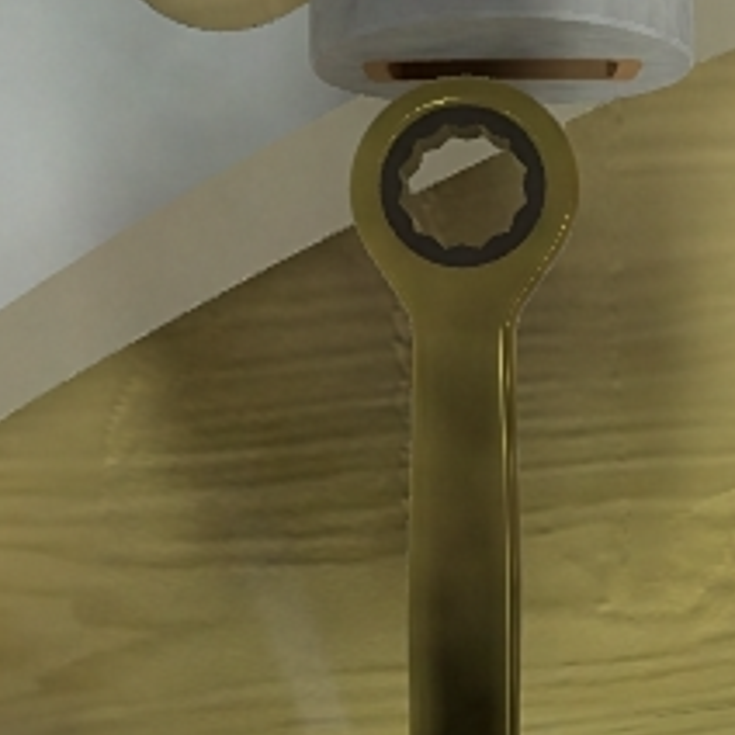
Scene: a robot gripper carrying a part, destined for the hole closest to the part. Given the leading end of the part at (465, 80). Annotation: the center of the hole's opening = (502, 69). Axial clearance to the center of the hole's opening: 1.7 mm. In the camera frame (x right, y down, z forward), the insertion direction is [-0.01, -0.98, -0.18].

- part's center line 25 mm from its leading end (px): (464, 336)
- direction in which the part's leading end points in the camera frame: [0.00, -0.99, -0.16]
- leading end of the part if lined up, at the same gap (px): (502, 86)
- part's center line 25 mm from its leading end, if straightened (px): (467, 336)
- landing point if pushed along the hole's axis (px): (465, 63)

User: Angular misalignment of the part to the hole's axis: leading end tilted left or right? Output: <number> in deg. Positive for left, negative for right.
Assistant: -1

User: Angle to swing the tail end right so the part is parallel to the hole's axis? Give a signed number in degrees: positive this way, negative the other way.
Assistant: 1

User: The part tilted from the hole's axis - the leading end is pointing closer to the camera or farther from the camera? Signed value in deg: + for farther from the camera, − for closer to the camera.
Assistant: 1

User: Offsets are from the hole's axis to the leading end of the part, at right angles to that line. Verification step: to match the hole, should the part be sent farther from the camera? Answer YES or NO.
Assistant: YES

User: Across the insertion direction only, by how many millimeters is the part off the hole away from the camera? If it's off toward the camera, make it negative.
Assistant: -2 mm
